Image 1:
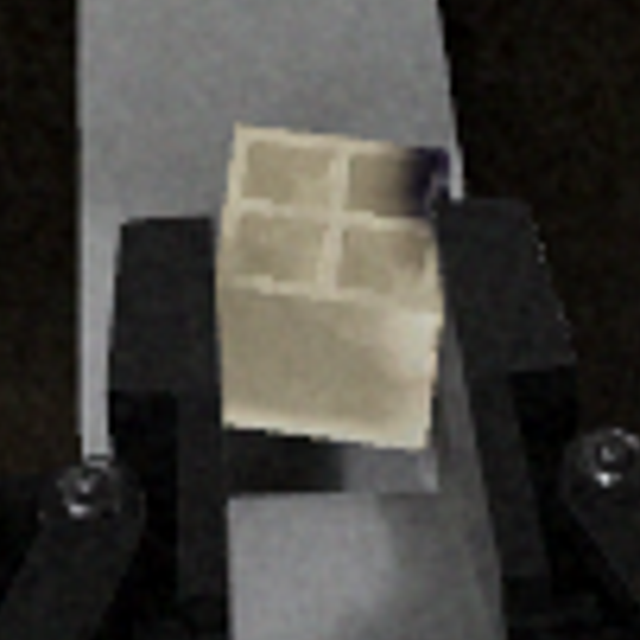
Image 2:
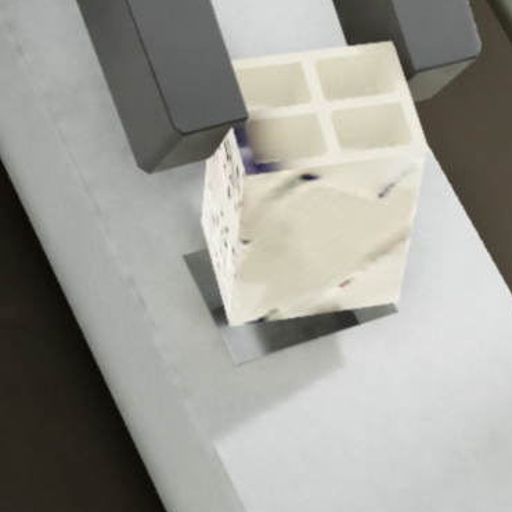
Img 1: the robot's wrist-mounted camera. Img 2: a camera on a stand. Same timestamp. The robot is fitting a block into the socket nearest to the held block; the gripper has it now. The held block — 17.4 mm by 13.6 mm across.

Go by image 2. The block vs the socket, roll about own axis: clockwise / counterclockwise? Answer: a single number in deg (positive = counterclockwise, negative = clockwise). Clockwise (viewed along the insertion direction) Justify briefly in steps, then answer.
Across its bottom, its midline runs from (214, 271) to (383, 247)
Matched to the socket, that would run from (219, 283) to (378, 235)
So it's rolled about 10° clockwise
Answer: -10
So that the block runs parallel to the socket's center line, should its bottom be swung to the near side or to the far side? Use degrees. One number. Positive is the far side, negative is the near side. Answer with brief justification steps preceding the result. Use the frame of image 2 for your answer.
If it were straight, the block would be seen about 36° from end-on
It's seen about 37° from end-on
Its rear end leans 37 - 36 = 1° to the far side, so its bottom points to the near side
Answer: 1
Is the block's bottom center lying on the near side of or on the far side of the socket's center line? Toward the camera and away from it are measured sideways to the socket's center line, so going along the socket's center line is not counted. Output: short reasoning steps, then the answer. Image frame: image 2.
Image 2: bottom at (299, 259), socket at (290, 283)
Image 1: bottom at (327, 357), socket at (325, 410)
Let g be the gap along the axis, d the offset away from image 2's camera, and s the offset to the right in image 2
s ≈ 0.7 mm
In image 2 it looks 2.5 mm out along the axis: 0.58 g + 0.82 d = 2.5
In image 1 it looks 4.1 mm out along the axis: 0.42 g - 0.85 d + 0.31 s = 4.1
Solving: g = 6.3 mm, d = -1.4 mm
Answer: Near side
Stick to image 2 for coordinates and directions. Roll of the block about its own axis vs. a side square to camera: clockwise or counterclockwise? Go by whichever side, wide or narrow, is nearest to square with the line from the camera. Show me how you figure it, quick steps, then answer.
Across its bottom, its midline runs from (214, 271) to (383, 247)
Square to the camera, that would run from (213, 247) to (386, 271)
So it's rolled about 20° counterclockwise
Answer: Counterclockwise
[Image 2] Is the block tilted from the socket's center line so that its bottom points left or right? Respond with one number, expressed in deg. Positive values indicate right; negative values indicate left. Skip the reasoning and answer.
0
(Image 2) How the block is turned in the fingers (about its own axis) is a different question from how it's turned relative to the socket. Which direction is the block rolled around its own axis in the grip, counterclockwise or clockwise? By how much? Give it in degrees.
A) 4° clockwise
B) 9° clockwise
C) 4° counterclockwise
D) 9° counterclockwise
B
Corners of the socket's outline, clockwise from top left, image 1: (217, 334), (418, 327), (438, 489), (226, 497)
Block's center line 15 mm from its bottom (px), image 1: (332, 272)
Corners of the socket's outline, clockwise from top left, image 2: (181, 255), (342, 206), (398, 312), (235, 364)
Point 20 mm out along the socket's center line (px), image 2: (305, 165)
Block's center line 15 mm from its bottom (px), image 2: (312, 166)
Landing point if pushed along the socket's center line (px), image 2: (295, 296)
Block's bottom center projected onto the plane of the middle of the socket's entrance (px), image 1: (324, 392)
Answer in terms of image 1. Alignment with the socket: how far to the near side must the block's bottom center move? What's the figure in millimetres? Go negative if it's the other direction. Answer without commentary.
1.6
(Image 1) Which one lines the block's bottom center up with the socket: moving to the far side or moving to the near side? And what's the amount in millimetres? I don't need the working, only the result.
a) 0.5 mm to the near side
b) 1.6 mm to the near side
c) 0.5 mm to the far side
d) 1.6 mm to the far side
b
